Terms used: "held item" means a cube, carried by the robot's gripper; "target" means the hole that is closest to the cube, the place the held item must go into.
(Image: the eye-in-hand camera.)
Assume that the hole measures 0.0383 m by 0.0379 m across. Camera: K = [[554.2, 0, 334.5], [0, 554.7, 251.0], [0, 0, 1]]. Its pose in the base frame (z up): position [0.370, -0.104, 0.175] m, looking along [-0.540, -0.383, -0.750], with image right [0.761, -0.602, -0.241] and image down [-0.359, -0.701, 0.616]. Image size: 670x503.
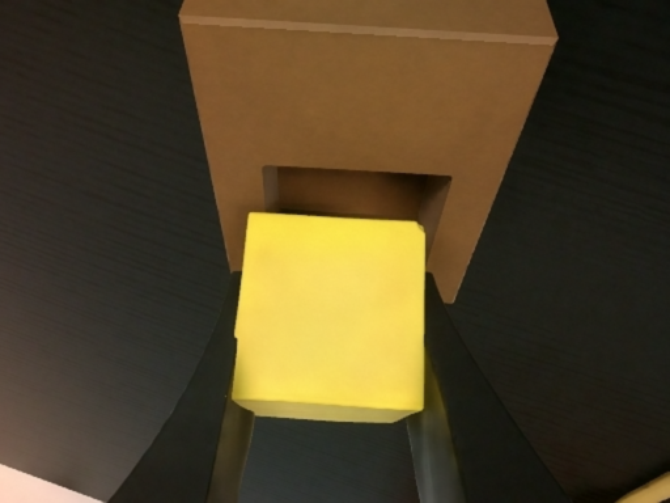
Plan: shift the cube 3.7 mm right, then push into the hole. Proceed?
Not yet. Swing the cube's tail end 16 degrees closer to the camera, pivoting on its leading end. Then make that move, and slide it straight in.
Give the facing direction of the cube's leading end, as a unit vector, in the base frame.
[0.17, 0.49, -0.85]
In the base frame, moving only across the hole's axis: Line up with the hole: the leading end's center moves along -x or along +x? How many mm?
3.1 mm +x
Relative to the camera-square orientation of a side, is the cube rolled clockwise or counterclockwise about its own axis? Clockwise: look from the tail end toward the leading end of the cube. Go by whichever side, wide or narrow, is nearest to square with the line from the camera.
Clockwise
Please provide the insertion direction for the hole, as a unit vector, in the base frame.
[0.00, 0.30, -0.95]
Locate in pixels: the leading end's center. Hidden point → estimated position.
(333, 248)
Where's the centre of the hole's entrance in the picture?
(350, 230)
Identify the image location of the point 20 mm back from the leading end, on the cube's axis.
(329, 337)
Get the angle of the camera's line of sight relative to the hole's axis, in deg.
51
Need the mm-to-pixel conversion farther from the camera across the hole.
2.8
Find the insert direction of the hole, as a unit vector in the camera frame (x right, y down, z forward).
[0.05, -0.80, 0.60]
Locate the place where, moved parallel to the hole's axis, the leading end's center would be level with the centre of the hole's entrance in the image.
(334, 230)
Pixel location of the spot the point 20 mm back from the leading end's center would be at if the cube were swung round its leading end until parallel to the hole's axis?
(328, 328)
